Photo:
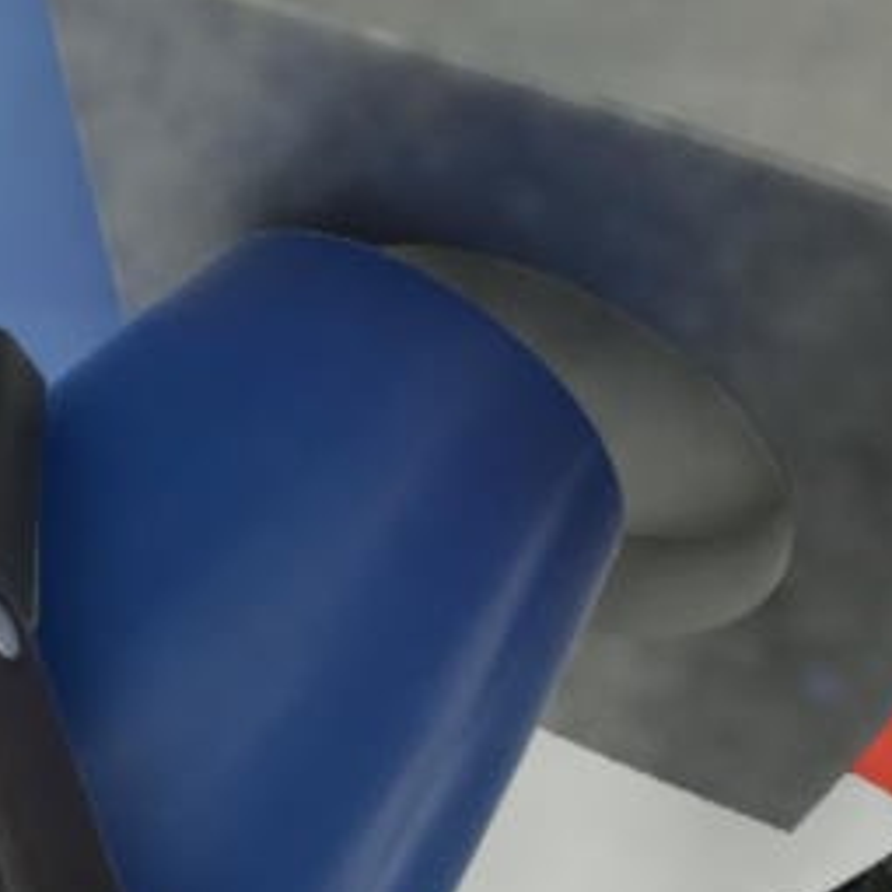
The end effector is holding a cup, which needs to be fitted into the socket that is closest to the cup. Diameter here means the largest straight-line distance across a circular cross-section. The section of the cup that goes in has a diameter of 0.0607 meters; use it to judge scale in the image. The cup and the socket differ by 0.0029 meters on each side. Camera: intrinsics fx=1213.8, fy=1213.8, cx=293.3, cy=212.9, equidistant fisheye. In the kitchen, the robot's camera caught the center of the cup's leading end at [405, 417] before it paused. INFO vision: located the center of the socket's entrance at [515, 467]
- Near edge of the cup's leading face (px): [468, 287]
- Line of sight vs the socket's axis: 58 deg
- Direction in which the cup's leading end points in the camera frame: [0.58, -0.62, 0.53]
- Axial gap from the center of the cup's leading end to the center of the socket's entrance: 2.5 mm
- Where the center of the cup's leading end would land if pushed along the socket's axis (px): [415, 401]
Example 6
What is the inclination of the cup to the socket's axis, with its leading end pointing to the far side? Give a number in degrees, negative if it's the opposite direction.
-3
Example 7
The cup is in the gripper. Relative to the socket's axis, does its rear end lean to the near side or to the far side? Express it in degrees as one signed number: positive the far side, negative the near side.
3
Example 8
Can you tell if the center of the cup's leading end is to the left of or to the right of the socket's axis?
Left
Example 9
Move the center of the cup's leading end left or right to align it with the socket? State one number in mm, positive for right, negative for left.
13.9
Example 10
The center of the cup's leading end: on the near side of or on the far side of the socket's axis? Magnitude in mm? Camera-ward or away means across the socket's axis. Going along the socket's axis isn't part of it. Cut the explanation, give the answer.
Near side, 1.0 mm
